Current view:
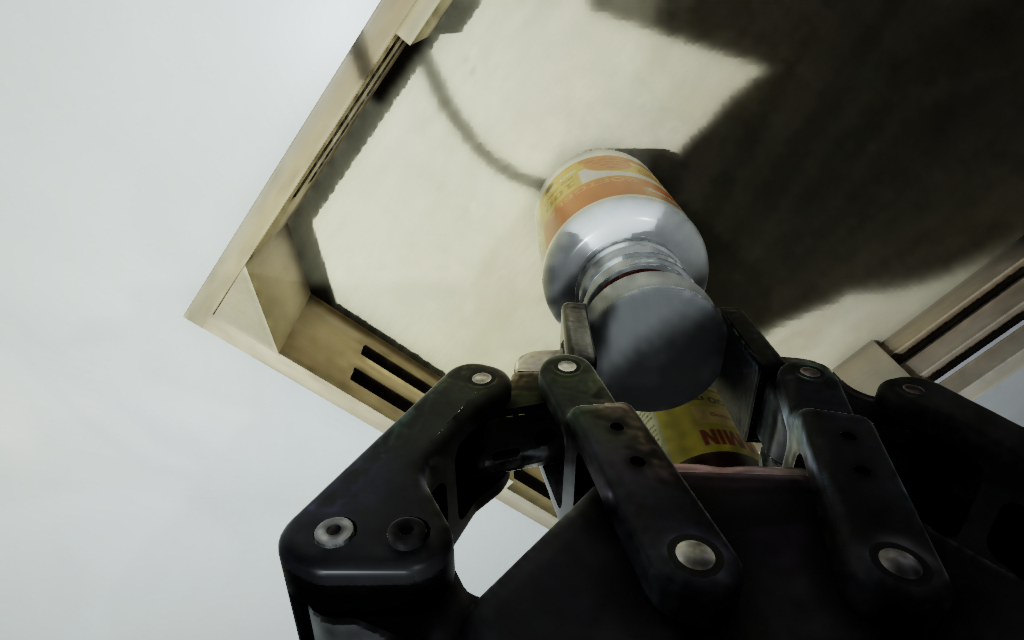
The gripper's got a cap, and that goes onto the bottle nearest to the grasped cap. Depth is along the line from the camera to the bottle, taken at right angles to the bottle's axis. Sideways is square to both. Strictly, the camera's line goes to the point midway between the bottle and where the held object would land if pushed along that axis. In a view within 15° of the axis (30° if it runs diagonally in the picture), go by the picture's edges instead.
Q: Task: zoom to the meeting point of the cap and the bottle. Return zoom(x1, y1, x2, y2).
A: zoom(570, 210, 800, 440)
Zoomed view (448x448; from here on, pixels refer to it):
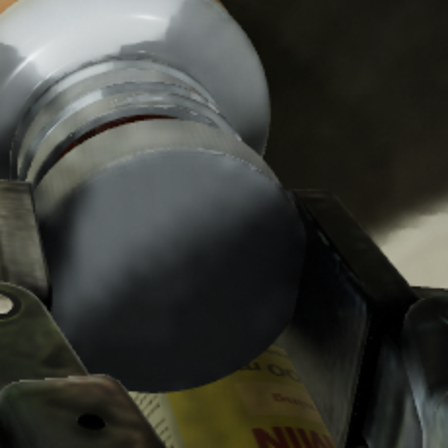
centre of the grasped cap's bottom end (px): (152,243)
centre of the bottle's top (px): (138,207)
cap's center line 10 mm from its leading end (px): (165,275)
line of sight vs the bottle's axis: 31 degrees
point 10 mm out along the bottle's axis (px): (151,239)
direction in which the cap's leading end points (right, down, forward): [0.02, -0.44, 0.90]
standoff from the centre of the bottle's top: 8.3 mm
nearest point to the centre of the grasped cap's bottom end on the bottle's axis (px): (149,234)
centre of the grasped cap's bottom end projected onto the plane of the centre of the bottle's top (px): (140,216)
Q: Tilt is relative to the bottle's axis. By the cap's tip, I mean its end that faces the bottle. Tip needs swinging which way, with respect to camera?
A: Toward the camera.
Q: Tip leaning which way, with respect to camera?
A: Away from the camera.
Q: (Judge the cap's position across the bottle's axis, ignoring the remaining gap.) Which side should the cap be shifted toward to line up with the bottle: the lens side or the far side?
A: the lens side
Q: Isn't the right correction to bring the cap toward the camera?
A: Yes
